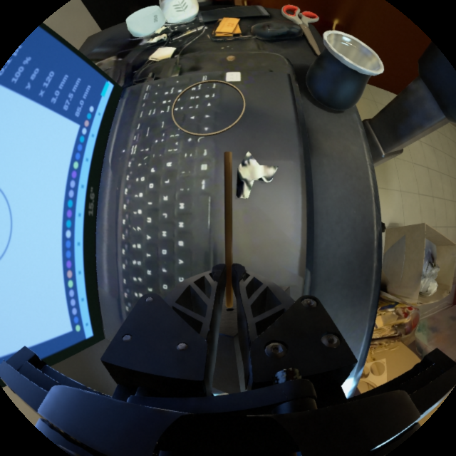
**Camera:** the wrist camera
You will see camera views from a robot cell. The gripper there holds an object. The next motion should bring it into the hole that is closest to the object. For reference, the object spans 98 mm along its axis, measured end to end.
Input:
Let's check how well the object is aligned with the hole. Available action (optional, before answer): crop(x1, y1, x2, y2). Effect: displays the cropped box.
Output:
crop(180, 250, 280, 350)
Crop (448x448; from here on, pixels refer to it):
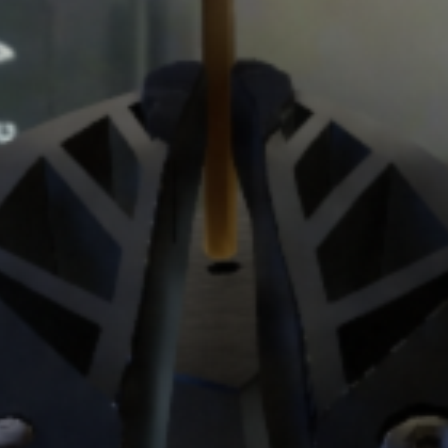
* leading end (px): [220, 251]
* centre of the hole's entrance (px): [224, 267]
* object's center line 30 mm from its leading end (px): [218, 65]
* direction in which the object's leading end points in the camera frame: [0.01, 0.99, 0.14]
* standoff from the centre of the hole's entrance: 3.5 mm
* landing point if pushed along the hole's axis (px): [222, 272]
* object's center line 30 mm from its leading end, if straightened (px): [196, 57]
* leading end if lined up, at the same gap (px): [221, 247]
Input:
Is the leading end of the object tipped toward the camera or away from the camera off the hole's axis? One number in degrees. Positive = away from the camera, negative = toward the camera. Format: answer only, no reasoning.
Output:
11
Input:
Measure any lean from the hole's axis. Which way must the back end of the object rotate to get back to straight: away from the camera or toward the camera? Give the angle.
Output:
Away from the camera, 11°
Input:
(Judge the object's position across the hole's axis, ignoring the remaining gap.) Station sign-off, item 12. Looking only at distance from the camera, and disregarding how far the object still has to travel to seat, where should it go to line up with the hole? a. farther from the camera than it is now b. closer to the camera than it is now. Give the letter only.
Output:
a
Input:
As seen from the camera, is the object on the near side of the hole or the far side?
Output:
near
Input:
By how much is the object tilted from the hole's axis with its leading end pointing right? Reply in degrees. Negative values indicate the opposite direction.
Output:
-5
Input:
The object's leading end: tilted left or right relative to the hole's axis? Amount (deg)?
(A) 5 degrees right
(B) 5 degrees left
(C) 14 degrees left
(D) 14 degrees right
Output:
B
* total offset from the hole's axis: 2.0 mm
